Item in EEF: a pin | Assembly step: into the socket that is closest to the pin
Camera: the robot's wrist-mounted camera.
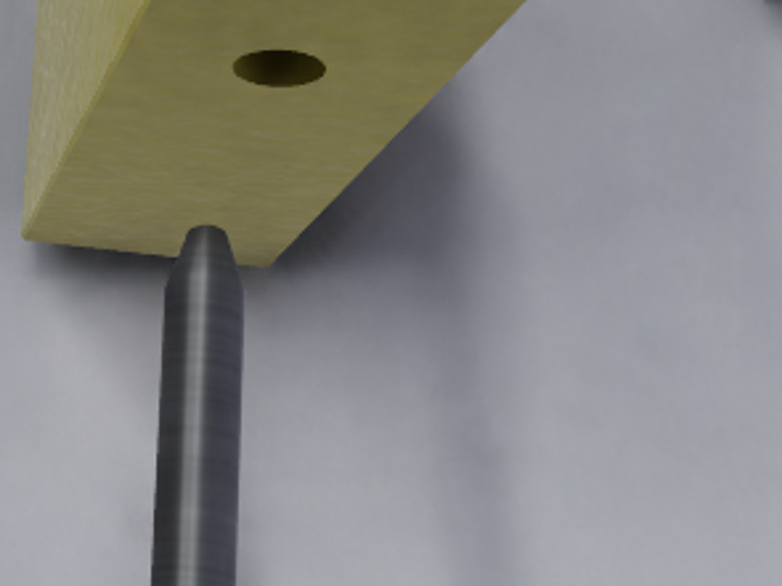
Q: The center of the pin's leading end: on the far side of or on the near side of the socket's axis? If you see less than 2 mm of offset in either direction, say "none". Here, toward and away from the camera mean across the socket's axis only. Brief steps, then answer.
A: Leading end at (207, 230), socket at (279, 68)
Gap along the axis ≈ 13.6 mm
Pushed straight in, it lands at (214, 63)
Its miss has a component of 3.3 px to the near side
Scale that way ≈ 5.15 px/mm
Offset = 3.3 / 5.15 = 0.6 mm
So: none

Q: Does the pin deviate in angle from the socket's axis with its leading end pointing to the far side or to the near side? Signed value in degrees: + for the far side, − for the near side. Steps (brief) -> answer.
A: Leading end at (207, 230)
20 mm back along its center line: (197, 484)
If it were straight, that would be at (196, 492)
The difference has a component of 6.5 px to the near side
At about 2.68 px/mm, that's 6.5 / 2.68 = 2.4 mm
Its tail end leans asin(2.4 / 20) = 7° that way, so its leading end points to the far side
So: 7

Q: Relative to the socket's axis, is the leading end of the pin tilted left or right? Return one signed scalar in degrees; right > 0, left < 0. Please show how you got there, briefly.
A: Leading end at (207, 230)
20 mm back along its center line: (197, 484)
If it were straight, that would be at (196, 492)
The difference has a component of 1.5 px right
At about 13.92 px/mm, that's 1.5 / 13.92 = 0.1 mm
Its tail end leans asin(0.1 / 20) = 0° that way
So: 0

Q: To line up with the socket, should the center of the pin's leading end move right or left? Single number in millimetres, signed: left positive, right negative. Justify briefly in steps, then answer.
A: Leading end at (207, 230), socket at (279, 68)
Gap along the axis ≈ 13.6 mm
Pushed straight in, it lands at (214, 63)
Its miss has a component of 64.8 px left
Scale that way ≈ 12.97 px/mm
Offset = 64.8 / 12.97 = 5.0 mm
So: -5.0
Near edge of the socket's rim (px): (280, 49)
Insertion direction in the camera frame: [0.05, -0.96, 0.28]
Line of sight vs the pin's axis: 65°
